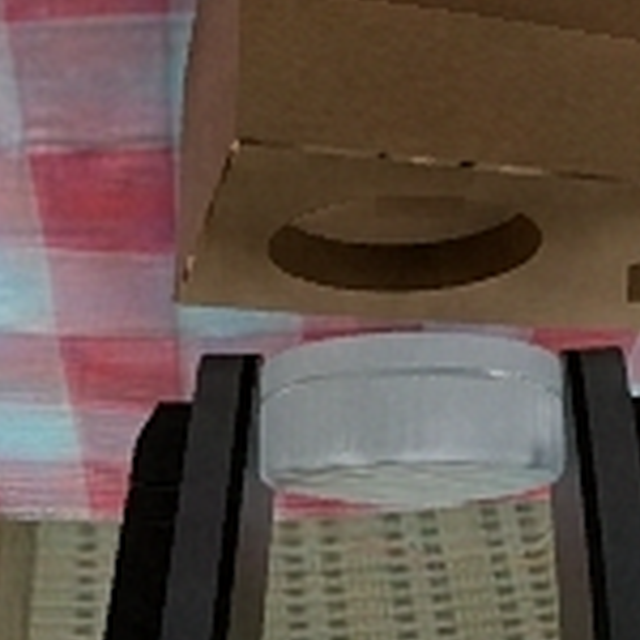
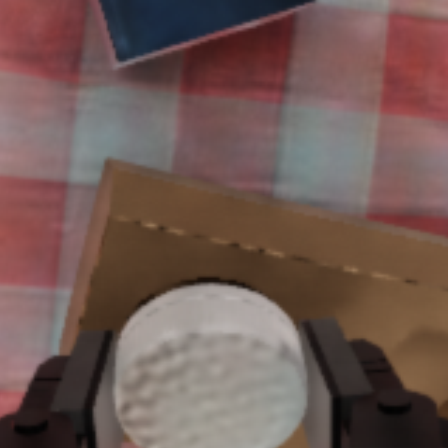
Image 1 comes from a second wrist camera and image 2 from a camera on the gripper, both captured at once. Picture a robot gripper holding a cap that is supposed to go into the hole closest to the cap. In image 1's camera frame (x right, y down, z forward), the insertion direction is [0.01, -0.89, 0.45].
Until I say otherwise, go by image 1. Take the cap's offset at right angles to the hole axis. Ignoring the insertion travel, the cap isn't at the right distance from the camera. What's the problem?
It's too close to the camera.
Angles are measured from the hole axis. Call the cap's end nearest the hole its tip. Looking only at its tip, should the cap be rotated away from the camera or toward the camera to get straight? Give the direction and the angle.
Toward the camera, 2°
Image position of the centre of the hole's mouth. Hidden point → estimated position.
[405, 250]
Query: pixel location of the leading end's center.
[411, 374]
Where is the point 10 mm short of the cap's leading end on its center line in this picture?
[411, 457]
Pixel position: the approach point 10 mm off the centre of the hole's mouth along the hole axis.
[407, 319]
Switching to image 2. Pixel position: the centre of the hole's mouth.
[205, 348]
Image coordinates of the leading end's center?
[209, 360]
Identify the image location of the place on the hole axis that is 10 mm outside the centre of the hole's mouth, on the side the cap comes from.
[207, 377]
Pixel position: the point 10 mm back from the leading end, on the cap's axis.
[210, 393]
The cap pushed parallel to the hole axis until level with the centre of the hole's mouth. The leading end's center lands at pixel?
[203, 298]
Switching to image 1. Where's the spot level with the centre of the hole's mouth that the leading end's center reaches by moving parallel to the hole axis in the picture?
[405, 212]
